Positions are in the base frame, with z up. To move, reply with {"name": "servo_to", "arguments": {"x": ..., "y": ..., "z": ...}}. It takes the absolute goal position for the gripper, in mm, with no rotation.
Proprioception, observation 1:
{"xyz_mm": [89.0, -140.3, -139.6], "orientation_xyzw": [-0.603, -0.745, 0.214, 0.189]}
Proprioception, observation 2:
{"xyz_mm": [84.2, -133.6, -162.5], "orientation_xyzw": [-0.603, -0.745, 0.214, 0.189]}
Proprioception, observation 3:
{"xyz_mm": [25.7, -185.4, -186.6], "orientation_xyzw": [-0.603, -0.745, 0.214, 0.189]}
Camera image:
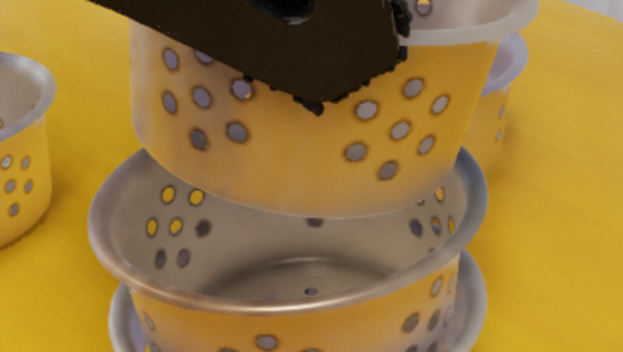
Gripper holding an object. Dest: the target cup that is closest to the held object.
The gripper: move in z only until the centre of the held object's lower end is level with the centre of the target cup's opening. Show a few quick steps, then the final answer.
Now at [25.7, -185.4, -186.6]
Move by [0.0, 0.0, -8.7]
x: 25.7 + 0.0 = 25.7
y: -185.4 + 0.0 = -185.4
z: -186.6 - 8.7 = -195.3
Final answer: {"name": "servo_to", "arguments": {"x": 25.7, "y": -185.4, "z": -195.3}}
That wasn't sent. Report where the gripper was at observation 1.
[89.0, -140.3, -139.6]
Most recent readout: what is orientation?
[-0.603, -0.745, 0.214, 0.189]
